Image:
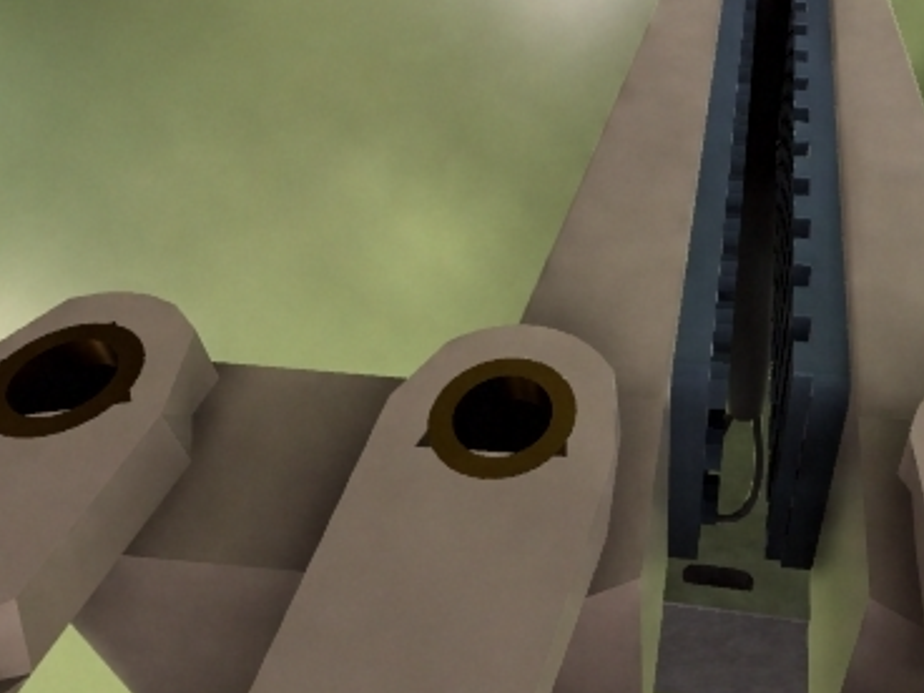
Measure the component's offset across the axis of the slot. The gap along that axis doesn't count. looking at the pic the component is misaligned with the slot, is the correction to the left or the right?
to the right
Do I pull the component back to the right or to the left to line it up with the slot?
right
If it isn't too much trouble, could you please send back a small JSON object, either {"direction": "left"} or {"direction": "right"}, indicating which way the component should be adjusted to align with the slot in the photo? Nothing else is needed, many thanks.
{"direction": "right"}
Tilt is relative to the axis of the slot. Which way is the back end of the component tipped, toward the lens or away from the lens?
Toward the lens
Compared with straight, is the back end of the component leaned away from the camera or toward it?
Toward the camera
